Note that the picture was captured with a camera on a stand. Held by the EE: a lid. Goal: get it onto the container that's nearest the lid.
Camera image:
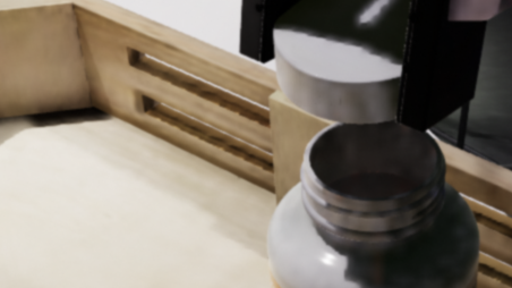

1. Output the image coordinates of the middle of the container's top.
(372, 155)
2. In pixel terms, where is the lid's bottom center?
(364, 66)
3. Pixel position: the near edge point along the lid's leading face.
(365, 124)
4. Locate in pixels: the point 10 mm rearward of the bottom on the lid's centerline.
(362, 30)
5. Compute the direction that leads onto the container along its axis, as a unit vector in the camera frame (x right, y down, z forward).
[0.02, 0.79, 0.61]
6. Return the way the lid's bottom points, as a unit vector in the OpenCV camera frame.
[0.05, 0.74, 0.67]
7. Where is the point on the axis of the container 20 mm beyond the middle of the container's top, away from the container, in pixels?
(372, 90)
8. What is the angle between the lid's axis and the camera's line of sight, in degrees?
52°
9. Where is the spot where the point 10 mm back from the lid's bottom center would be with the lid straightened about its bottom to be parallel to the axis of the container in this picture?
(364, 28)
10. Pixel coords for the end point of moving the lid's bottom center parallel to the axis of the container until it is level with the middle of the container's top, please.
(365, 183)
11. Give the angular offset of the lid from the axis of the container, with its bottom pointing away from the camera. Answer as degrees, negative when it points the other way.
4
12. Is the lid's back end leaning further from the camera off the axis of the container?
No
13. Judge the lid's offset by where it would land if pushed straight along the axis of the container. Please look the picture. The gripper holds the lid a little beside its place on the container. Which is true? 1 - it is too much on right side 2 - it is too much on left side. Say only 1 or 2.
2
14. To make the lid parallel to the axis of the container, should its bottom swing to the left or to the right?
Left
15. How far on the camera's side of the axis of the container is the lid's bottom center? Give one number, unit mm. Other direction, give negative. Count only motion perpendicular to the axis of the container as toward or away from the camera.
10.9
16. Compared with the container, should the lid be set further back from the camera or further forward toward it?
Further back
